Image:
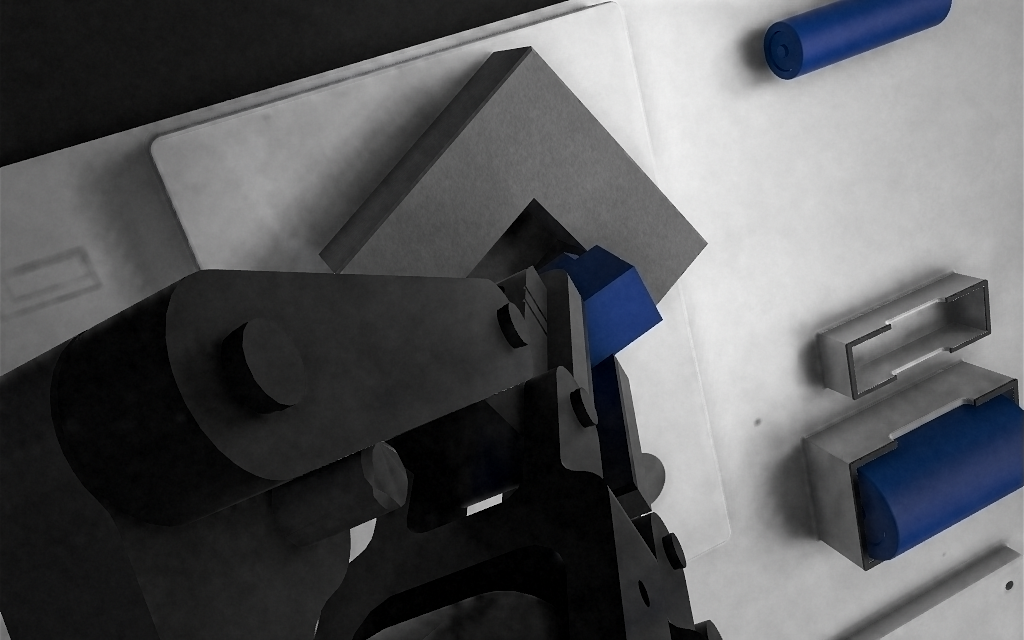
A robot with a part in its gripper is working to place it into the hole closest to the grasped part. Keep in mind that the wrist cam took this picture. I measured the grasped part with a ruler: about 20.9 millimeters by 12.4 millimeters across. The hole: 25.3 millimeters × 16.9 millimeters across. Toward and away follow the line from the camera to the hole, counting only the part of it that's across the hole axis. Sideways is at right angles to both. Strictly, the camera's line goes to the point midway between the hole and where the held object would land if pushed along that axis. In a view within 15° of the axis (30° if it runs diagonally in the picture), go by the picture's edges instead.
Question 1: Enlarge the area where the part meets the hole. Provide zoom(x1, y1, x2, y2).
zoom(400, 110, 720, 430)
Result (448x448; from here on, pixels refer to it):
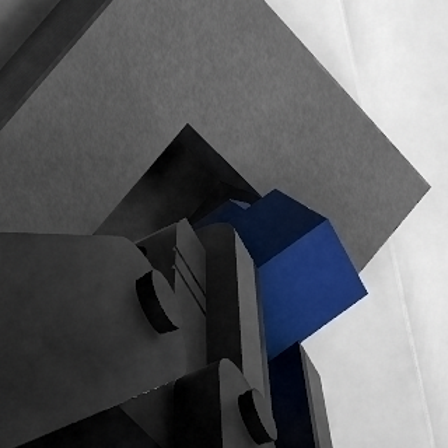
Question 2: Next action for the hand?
Tilt the part's rear end 5° up in the image, pivoting on its leading end. Twist it 14° counterclockwise, as seen from its rear end. Move the part 5.4 mm towards the camera. Then push it straight in.
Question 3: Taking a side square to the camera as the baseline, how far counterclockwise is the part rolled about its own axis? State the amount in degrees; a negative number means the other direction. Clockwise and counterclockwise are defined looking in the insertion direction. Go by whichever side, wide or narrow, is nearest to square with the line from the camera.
-18
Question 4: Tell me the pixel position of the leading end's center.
[207, 245]
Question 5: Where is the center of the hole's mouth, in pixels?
[170, 226]
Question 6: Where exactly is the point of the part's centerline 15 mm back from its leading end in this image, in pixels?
[248, 277]
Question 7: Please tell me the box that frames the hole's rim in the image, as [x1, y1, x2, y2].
[72, 122, 262, 326]
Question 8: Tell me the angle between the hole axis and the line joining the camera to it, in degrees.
24
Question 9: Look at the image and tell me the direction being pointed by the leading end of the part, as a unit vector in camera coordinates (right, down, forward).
[-0.32, -0.32, 0.89]
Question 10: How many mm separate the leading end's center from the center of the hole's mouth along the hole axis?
3.0 mm
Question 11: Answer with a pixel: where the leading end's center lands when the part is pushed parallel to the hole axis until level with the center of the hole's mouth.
[199, 241]
